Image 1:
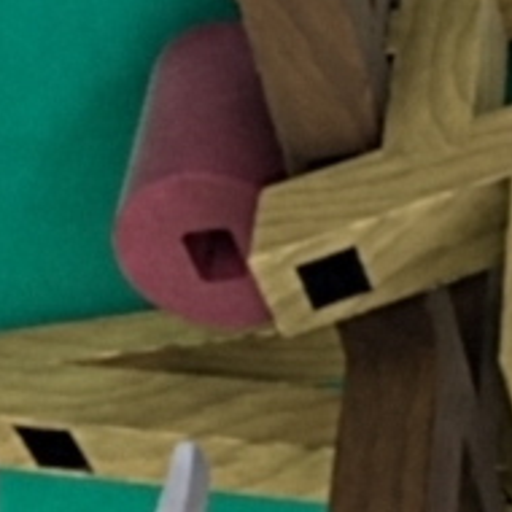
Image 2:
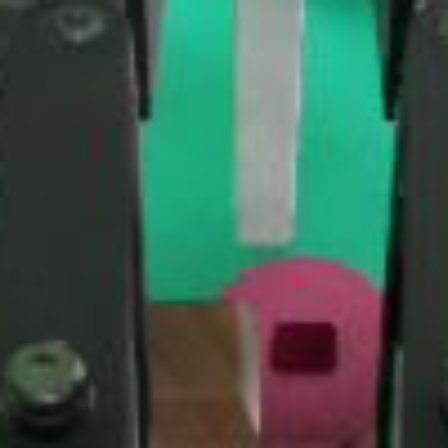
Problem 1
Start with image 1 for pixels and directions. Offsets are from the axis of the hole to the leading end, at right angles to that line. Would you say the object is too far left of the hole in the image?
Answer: No
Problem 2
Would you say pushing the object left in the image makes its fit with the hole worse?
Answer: No
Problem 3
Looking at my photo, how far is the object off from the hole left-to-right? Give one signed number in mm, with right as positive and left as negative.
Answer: +2.5 mm
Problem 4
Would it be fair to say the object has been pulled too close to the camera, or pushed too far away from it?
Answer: pushed
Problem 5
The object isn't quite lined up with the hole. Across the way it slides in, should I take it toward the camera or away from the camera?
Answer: toward
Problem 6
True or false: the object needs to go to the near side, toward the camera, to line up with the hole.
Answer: True
